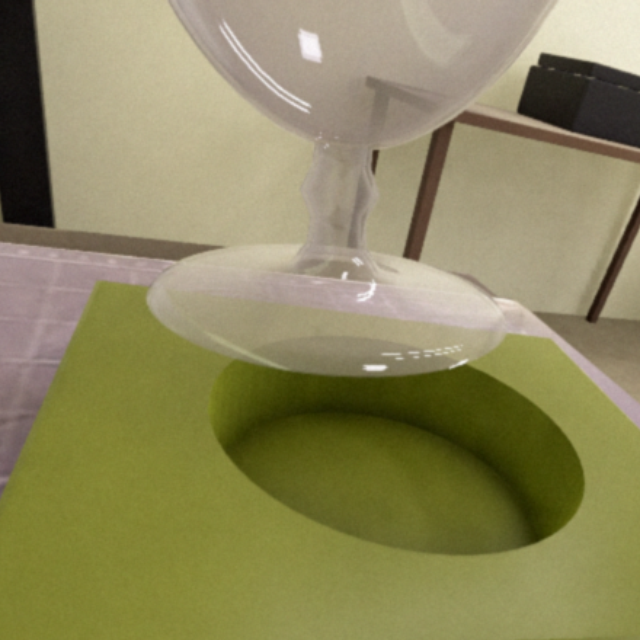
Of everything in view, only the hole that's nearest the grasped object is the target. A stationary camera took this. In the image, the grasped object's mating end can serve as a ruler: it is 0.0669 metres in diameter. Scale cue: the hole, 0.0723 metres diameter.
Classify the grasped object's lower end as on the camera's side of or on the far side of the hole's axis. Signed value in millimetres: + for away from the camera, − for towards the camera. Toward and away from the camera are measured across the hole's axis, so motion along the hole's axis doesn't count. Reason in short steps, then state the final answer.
Leading end at (332, 301), hole at (402, 419)
Gap along the axis ≈ 15.7 mm
Pushed straight in, it lands at (319, 373)
Its miss has a component of 26.0 px away from the camera
Scale that way ≈ 2.4 px/mm
Offset = 26.0 / 2.4 = 10.8 mm
So: +10.8
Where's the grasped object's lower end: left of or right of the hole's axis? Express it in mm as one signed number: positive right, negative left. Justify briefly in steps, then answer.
Leading end at (332, 301), hole at (402, 419)
Gap along the axis ≈ 15.7 mm
Pushed straight in, it lands at (319, 373)
Its miss has a component of 90.9 px left
Scale that way ≈ 4.99 px/mm
Offset = 90.9 / 4.99 = 18.2 mm
So: -18.2
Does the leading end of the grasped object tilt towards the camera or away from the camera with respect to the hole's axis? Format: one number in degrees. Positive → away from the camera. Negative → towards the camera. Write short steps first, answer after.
If it were straight, the grasped object would be seen about 70° from end-on
It's seen about 71° from end-on
Its back end leans 71 - 70 = 1° away from the camera, so its leading end points towards the camera
So: -1
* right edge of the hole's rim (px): (580, 462)
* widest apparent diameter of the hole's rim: 386 px
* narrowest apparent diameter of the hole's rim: 199 px
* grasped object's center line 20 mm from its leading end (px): (339, 188)
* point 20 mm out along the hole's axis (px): (429, 323)
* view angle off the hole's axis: 60°
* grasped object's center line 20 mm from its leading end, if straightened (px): (352, 191)
